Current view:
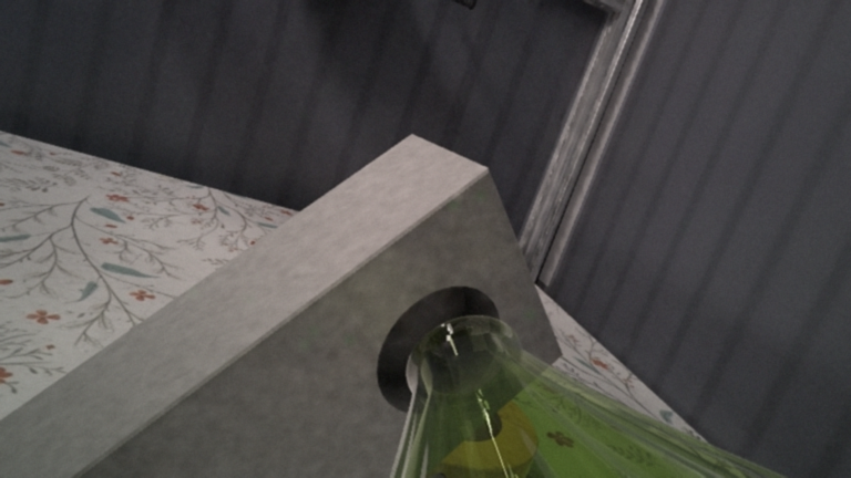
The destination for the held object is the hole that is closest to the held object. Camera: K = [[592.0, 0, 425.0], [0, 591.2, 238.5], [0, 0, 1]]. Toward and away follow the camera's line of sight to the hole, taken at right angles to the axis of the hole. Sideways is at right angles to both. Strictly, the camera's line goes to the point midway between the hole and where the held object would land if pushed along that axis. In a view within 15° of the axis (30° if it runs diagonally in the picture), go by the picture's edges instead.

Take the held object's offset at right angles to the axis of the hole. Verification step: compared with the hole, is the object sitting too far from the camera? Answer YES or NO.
NO
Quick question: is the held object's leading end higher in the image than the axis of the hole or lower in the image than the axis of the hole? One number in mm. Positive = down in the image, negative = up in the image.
-2
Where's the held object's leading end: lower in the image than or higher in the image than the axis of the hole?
higher
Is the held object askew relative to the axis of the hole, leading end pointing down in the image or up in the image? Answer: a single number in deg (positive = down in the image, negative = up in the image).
-18
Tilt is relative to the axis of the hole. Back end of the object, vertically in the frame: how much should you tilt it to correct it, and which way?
18°, up
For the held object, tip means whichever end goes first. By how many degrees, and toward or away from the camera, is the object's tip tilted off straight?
5 degrees, away from the camera.
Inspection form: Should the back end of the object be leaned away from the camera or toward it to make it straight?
The back end should be leaned 5° away from the camera.
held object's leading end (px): (462, 359)
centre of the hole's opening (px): (442, 351)
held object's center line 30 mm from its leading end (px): (501, 454)
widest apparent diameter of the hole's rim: 145 px
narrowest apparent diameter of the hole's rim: 101 px
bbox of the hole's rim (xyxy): [377, 286, 500, 413]
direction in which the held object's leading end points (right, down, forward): [-0.23, -0.50, 0.83]
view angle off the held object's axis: 46°
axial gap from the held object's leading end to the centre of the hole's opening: 14 mm
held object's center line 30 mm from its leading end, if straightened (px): (539, 431)
